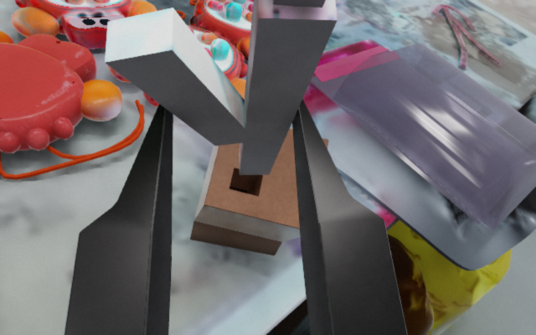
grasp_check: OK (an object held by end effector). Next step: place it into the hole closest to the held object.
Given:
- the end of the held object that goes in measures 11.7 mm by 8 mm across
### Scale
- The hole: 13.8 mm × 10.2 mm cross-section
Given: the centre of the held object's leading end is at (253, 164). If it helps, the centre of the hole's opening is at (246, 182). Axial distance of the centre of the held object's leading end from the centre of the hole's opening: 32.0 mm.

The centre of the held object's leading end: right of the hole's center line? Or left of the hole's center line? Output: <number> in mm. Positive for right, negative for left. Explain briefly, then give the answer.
Leading end at (253, 164), hole at (246, 182)
Gap along the axis ≈ 32.0 mm
Pushed straight in, it lands at (237, 184)
Its miss has a component of 8.9 px left
Scale that way ≈ 2.18 px/mm
Offset = 8.9 / 2.18 = 4.1 mm
Answer: -4.1
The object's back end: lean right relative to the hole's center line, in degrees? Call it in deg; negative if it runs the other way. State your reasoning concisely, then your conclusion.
Leading end at (253, 164)
50 mm back along its center line: (271, 112)
If it were straight, that would be at (300, 110)
The difference has a component of 28.5 px left
At about 3.85 px/mm, that's 28.5 / 3.85 = 7.4 mm
Its back end leans asin(7.4 / 50) = 9° that way, so its leading end points right
Answer: -9
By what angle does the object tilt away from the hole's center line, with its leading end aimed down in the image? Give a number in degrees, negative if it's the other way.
-1
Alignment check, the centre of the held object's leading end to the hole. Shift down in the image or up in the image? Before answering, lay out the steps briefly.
Leading end at (253, 164), hole at (246, 182)
Gap along the axis ≈ 32.0 mm
Pushed straight in, it lands at (237, 184)
Its miss has a component of 2.6 px down in the image
Scale that way ≈ 2.15 px/mm
Offset = 2.6 / 2.15 = 1.2 mm
Answer: up
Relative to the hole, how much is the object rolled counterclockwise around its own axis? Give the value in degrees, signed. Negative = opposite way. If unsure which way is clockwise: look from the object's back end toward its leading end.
14
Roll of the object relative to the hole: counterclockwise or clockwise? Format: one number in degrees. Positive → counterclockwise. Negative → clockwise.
14
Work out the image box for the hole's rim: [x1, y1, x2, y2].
[229, 167, 263, 196]
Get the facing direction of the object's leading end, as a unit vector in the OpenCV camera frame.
[-0.12, 0.25, 0.96]
